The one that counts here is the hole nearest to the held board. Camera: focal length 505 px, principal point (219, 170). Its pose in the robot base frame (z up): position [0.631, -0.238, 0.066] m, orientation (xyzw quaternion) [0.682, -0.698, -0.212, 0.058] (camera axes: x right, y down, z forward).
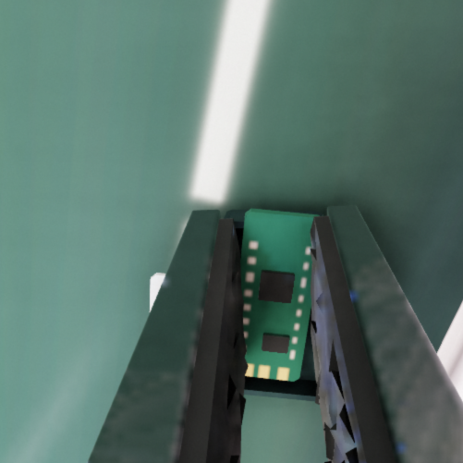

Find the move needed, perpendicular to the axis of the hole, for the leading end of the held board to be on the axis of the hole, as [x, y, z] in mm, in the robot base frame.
[-4.5, 0.1, 0.0]
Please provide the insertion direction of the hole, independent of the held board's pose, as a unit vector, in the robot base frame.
[0.00, 0.00, -1.00]
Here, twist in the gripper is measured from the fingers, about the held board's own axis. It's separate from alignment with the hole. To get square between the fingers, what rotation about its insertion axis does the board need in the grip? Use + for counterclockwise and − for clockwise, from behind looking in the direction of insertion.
8°
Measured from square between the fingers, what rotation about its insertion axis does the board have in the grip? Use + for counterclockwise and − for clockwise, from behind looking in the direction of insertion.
-8°
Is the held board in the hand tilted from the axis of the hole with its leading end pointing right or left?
Left
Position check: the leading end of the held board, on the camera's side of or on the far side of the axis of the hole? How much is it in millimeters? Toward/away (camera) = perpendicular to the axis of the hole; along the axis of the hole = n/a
4 mm to the camera's side
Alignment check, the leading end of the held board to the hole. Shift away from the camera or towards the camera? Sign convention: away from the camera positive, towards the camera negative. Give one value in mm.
4
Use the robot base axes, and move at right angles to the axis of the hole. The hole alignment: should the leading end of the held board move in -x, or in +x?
-x
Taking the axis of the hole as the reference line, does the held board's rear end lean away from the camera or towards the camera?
Towards
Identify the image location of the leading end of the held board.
(273, 297)
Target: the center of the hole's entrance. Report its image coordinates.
(274, 316)
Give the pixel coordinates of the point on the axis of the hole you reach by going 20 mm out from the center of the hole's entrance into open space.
(256, 423)
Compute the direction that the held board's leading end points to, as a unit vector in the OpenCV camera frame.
[0.08, -0.35, 0.93]
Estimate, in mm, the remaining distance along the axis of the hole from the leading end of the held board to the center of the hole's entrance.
1 mm
